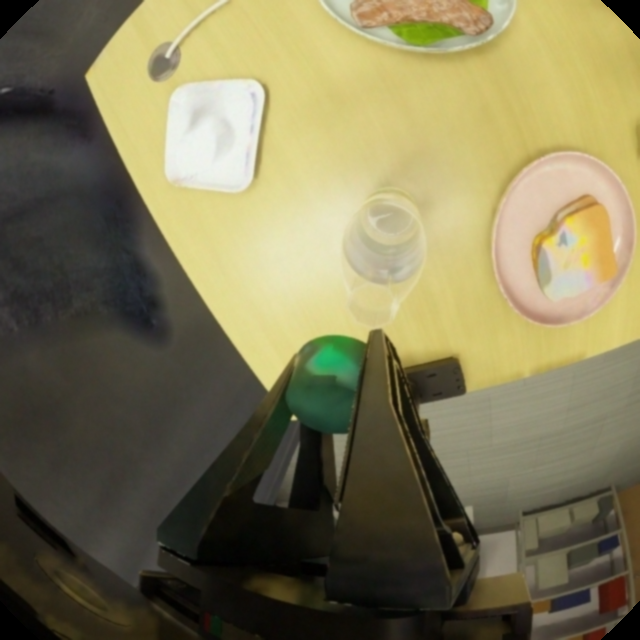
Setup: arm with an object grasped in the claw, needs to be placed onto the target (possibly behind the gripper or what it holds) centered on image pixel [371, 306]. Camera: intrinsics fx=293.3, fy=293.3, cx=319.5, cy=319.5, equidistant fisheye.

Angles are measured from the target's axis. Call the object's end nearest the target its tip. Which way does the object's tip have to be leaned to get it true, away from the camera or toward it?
Away
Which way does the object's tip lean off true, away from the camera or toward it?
Toward
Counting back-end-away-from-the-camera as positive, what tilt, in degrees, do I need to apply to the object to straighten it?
-3 degrees
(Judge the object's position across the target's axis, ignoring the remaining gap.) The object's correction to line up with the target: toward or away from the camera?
Toward
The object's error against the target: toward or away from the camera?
Away
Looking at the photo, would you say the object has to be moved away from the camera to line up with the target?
No
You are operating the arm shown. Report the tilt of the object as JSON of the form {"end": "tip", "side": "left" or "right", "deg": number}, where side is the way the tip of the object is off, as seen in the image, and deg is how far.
{"end": "tip", "side": "left", "deg": 5}
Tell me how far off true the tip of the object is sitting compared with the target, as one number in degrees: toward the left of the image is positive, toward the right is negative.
5°
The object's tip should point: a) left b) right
b
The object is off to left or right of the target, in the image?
Left
